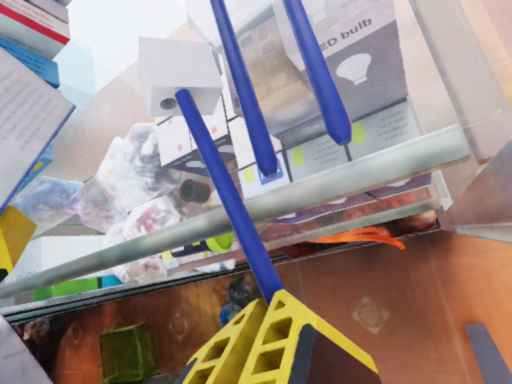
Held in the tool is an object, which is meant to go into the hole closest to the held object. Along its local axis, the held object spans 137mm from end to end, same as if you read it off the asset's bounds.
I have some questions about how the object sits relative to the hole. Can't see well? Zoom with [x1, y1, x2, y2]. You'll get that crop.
[120, 60, 220, 160]
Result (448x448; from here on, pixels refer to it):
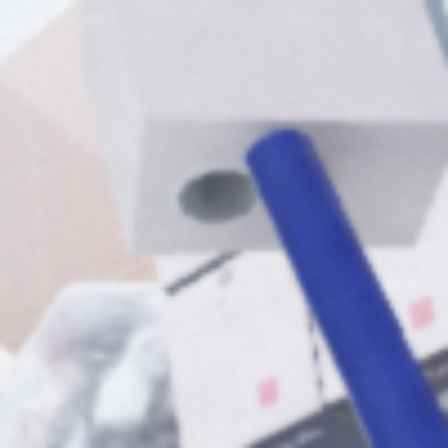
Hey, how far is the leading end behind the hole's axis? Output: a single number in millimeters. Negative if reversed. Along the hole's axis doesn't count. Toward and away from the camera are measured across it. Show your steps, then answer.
Leading end at (277, 152), hole at (218, 197)
Gap along the axis ≈ 2.0 mm
Pushed straight in, it lands at (273, 138)
Its miss has a component of 46.5 px toward the viewer
Scale that way ≈ 5.82 px/mm
Offset = 46.5 / 5.82 = 8.0 mm
So: -8.0
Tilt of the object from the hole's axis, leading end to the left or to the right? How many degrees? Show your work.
Leading end at (277, 152)
30 mm back along its center line: (384, 382)
If it were straight, that would be at (345, 380)
The difference has a component of 38.3 px to the right
At about 9.45 px/mm, that's 38.3 / 9.45 = 4.1 mm
Its rear end leans asin(4.1 / 30) = 8° that way, so its leading end points to the left
So: Left, 8°
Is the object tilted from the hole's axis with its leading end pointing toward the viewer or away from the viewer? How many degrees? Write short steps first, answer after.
If it were straight, the object would be seen about 51° from end-on
It's seen about 58° from end-on
Its rear end leans 58 - 51 = 7° away from the viewer, so its leading end points toward the viewer
So: Toward, 7°
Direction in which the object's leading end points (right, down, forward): [-0.43, -0.89, 0.17]
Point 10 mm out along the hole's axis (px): (238, 267)
